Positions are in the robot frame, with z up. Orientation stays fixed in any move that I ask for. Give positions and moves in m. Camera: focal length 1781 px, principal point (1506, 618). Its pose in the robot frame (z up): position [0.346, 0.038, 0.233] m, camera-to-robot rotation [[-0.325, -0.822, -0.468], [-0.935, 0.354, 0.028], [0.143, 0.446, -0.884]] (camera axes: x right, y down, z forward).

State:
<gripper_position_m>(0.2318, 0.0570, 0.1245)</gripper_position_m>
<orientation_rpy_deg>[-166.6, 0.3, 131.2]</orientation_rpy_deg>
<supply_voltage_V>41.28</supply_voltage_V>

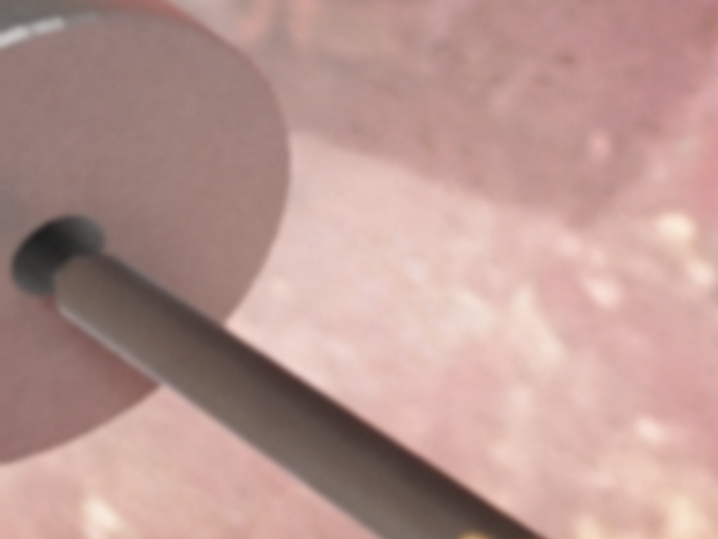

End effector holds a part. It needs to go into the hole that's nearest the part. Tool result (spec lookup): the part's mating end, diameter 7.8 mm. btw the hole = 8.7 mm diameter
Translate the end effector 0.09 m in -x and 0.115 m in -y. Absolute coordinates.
(0.1418, -0.0580, 0.1245)
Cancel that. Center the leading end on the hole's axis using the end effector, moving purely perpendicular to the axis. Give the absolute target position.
(0.2310, 0.0571, 0.1229)
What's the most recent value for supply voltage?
41.28 V
